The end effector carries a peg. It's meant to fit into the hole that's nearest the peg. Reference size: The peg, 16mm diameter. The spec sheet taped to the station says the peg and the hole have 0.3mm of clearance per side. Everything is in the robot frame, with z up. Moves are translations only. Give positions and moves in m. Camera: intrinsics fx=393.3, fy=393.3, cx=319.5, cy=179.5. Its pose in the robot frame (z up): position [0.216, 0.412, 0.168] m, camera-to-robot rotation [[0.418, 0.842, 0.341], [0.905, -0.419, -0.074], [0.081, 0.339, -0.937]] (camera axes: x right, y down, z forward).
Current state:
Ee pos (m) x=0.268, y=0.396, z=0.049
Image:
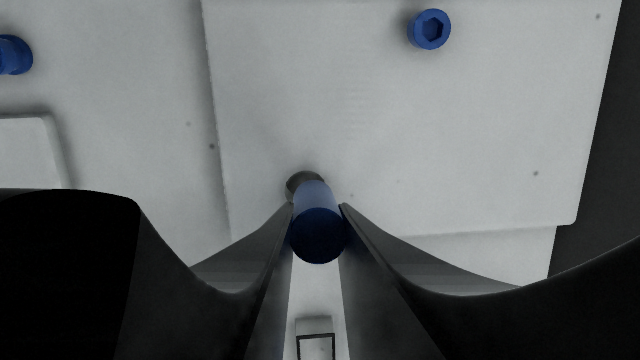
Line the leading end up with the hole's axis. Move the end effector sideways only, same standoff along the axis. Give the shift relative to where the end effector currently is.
x=-0.003, y=-0.002, z=0.000
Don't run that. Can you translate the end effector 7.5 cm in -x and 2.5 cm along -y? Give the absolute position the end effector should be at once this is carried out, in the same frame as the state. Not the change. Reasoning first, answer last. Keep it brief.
Now at x=0.268, y=0.396, z=0.049
Move by x=-0.075, y=-0.025, z=0.000
x: 0.268 - 0.075 = 0.193
y: 0.396 - 0.025 = 0.371
z: 0.049 + 0.000 = 0.049
Answer: x=0.193, y=0.371, z=0.049
